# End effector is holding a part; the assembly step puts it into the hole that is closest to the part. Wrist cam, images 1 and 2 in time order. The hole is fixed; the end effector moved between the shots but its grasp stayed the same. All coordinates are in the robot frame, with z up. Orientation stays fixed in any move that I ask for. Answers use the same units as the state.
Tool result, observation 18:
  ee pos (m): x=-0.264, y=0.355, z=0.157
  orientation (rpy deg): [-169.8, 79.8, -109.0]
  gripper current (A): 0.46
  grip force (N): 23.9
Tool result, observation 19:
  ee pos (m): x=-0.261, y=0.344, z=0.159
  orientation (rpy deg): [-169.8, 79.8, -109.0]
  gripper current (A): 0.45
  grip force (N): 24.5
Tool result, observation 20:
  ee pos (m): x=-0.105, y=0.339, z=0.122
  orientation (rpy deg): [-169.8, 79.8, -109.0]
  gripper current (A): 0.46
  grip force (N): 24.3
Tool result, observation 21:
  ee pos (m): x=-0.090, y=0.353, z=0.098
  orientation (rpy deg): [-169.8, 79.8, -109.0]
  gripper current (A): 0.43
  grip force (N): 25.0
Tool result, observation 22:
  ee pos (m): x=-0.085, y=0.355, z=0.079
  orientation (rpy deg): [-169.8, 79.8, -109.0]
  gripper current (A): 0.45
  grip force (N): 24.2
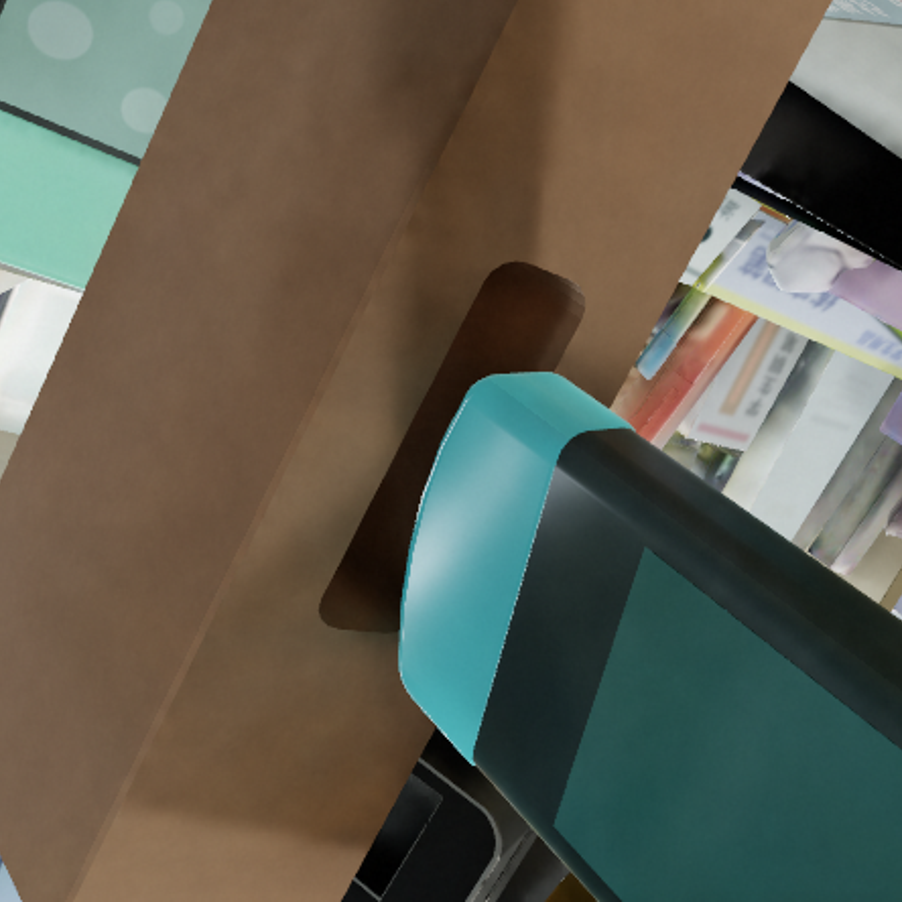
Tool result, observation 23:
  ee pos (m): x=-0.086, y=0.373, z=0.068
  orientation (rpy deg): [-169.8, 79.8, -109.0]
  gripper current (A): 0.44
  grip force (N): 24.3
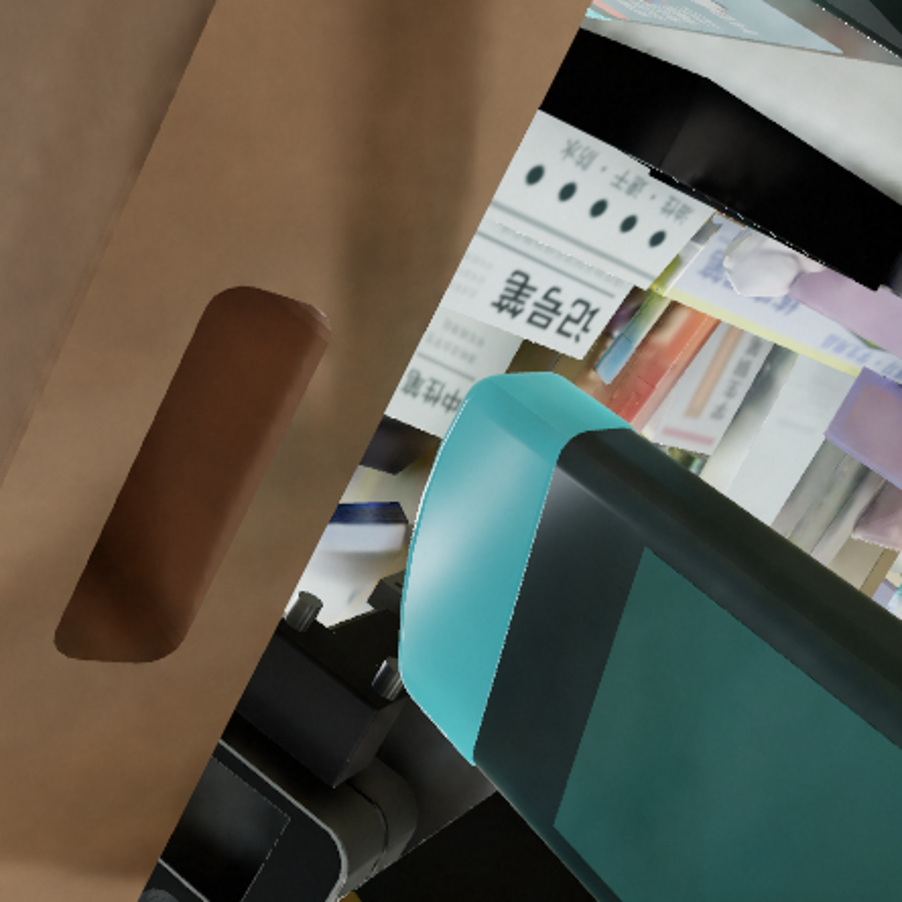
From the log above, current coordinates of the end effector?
x=-0.086, y=0.373, z=0.068
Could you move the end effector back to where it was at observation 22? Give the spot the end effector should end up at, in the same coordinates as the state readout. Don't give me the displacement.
x=-0.085, y=0.355, z=0.079
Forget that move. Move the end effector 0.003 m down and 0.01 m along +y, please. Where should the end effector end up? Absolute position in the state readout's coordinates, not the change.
x=-0.086, y=0.383, z=0.065
